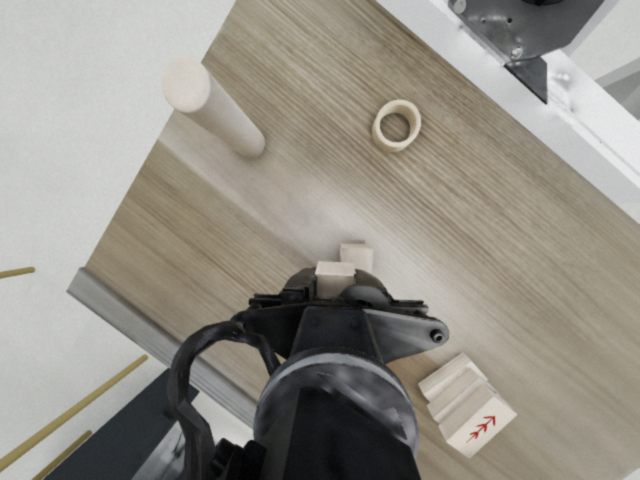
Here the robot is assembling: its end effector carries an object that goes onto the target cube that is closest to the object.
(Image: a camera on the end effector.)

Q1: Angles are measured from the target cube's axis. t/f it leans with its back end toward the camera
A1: false

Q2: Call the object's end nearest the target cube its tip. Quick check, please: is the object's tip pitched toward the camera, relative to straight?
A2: Yes

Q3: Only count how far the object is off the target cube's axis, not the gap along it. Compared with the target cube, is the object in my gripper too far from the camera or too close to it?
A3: It's too far from the camera.

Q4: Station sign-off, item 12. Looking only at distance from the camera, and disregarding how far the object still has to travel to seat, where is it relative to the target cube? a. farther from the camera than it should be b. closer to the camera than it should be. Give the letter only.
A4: a

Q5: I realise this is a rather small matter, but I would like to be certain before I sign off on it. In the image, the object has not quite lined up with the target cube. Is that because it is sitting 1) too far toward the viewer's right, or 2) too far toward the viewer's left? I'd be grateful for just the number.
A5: 2

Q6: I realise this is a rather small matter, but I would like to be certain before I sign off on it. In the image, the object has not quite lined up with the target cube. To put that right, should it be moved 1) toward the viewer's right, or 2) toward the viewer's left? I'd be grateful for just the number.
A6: 1

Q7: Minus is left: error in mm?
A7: -21.4 mm
